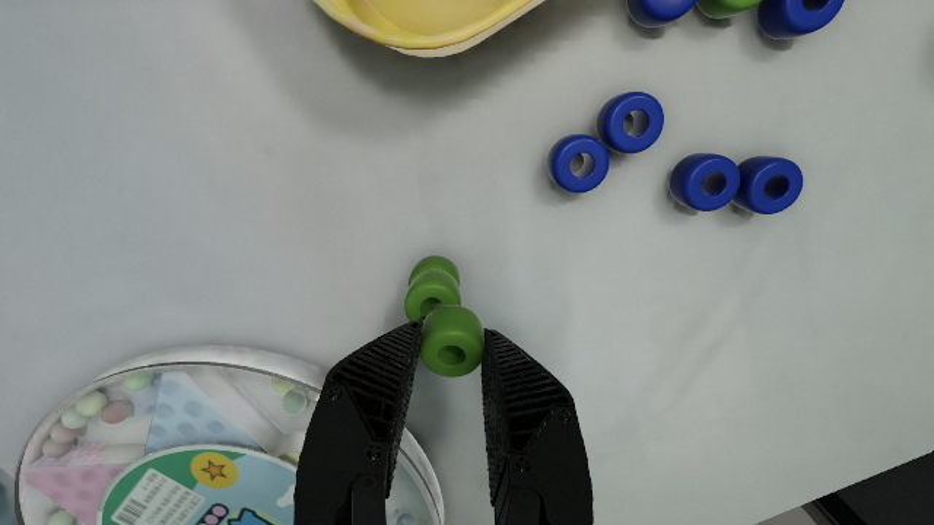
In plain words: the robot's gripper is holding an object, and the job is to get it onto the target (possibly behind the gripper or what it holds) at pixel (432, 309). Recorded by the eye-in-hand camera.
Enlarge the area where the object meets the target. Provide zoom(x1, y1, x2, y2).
zoom(370, 230, 520, 380)
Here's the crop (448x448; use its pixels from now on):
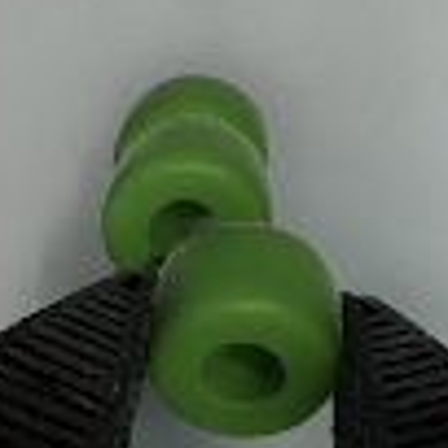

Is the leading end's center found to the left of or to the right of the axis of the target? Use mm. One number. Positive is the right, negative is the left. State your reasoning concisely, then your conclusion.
Leading end at [247, 286], target at [184, 234]
Gap along the axis ≈ 12.4 mm
Pushed straight on, it lands at [250, 250]
Its miss has a component of 67.1 px to the right
Scale that way ≈ 6.24 px/mm
Offset = 67.1 / 6.24 = 10.8 mm
So: 10.8

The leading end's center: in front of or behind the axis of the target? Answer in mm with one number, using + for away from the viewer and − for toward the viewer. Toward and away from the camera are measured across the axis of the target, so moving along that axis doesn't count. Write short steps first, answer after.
Leading end at [247, 286], target at [184, 234]
Gap along the axis ≈ 12.4 mm
Pushed straight on, it lands at [250, 250]
Its miss has a component of 7.8 px away from the viewer
Scale that way ≈ 5.61 px/mm
Offset = 7.8 / 5.61 = 1.4 mm
So: 1.4

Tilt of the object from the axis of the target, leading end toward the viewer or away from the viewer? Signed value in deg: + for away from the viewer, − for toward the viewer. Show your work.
If it were straight, the object would be seen about 28° from end-on
It's seen about 40° from end-on
Its rear end leans 40 - 28 = 12° away from the viewer, so its leading end points toward the viewer
So: -12
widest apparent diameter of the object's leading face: 175 px
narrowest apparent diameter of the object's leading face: 134 px
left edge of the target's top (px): [102, 224]
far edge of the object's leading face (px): [237, 350]
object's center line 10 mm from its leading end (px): [245, 331]
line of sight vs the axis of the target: 26 degrees
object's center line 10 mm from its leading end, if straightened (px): [245, 319]
